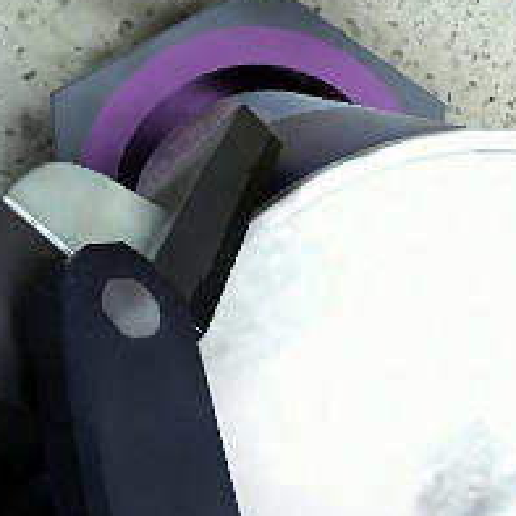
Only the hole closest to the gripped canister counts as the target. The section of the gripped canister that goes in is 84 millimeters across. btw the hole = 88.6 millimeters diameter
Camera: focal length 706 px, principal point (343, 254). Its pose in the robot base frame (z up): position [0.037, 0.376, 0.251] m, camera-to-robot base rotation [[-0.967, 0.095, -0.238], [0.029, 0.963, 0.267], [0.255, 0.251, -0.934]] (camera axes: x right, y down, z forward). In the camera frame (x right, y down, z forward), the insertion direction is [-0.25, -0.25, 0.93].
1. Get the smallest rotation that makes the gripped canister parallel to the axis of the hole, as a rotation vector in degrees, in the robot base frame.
[0, 1, 0]
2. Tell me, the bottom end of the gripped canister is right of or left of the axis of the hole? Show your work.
Leading end at (272, 231), hole at (261, 212)
Gap along the axis ≈ 5.8 mm
Pushed straight in, it lands at (269, 227)
Its miss has a component of 7.3 px right
Scale that way ≈ 3.19 px/mm
Offset = 7.3 / 3.19 = 2.3 mm
Final answer: Right
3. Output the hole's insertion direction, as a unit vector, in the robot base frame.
[0.00, 0.00, -1.00]
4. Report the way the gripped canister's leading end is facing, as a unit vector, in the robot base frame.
[0.01, 0.00, -1.00]
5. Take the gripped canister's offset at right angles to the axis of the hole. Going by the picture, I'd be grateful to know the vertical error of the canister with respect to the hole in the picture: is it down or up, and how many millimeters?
Down, 4.9 mm
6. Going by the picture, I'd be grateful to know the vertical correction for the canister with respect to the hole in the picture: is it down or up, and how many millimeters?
Up, 4.9 mm
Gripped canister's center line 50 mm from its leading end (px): (307, 276)
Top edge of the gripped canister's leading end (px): (268, 90)
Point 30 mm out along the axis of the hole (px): (277, 233)
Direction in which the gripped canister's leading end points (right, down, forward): [-0.26, -0.25, 0.93]
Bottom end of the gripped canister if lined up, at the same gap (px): (264, 215)
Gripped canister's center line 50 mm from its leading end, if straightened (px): (305, 277)
